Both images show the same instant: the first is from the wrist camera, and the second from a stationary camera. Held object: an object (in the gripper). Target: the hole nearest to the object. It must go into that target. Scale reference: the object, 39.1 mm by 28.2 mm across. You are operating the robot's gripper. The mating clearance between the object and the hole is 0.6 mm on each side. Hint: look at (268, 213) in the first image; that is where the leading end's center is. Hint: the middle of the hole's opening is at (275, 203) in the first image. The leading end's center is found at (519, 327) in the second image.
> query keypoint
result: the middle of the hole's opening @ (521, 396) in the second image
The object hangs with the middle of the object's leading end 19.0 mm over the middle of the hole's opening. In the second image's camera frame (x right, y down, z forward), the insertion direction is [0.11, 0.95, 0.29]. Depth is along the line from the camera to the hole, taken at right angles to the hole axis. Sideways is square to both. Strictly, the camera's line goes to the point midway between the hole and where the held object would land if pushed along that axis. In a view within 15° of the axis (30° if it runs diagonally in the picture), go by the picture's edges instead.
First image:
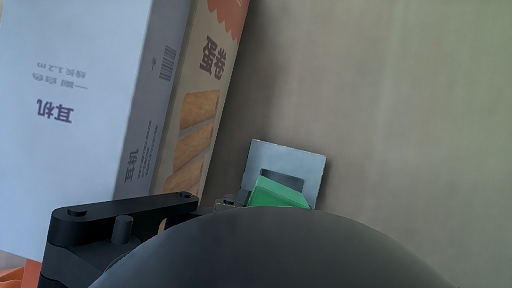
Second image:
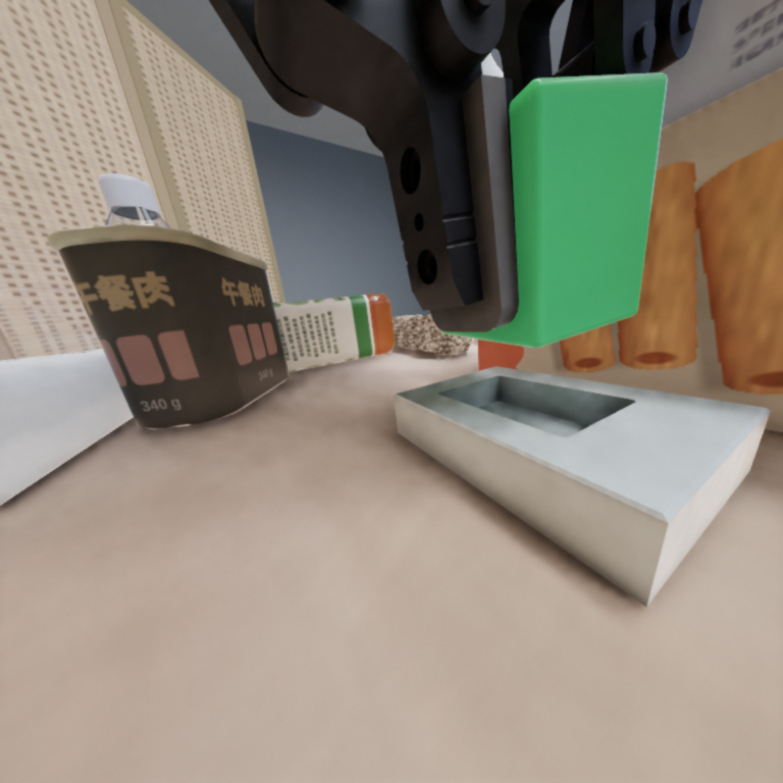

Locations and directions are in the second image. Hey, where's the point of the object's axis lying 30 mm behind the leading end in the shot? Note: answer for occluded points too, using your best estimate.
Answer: (514, 198)
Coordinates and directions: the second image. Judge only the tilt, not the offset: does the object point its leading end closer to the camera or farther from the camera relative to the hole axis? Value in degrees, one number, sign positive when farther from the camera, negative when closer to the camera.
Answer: 6
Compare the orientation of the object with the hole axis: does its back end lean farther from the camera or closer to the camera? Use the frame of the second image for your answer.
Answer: closer
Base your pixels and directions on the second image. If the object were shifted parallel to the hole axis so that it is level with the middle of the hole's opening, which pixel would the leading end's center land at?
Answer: (516, 392)
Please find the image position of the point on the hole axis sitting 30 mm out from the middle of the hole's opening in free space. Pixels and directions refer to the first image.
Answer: (269, 213)
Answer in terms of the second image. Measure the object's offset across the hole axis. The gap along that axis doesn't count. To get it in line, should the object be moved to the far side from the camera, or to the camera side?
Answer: To the camera side, 3.2 mm.
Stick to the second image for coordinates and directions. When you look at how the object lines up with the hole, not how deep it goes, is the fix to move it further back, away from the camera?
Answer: No
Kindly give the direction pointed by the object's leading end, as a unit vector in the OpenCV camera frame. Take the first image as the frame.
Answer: [0.04, -0.03, 1.00]
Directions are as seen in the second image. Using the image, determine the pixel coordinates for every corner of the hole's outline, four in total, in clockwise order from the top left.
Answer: (436, 393), (498, 374), (637, 400), (566, 438)
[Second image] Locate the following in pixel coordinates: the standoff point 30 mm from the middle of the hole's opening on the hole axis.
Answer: (526, 282)
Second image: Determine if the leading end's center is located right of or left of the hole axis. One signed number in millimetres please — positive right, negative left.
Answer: -1.3
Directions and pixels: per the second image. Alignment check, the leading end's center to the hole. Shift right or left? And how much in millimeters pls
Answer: right, 1.3 mm
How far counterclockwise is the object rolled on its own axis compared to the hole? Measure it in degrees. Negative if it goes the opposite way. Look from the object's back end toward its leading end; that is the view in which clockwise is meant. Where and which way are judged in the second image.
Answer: -10
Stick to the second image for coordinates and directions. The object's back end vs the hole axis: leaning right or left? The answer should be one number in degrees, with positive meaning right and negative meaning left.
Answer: -4
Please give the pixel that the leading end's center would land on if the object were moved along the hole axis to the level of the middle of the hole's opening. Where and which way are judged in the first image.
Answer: (271, 206)
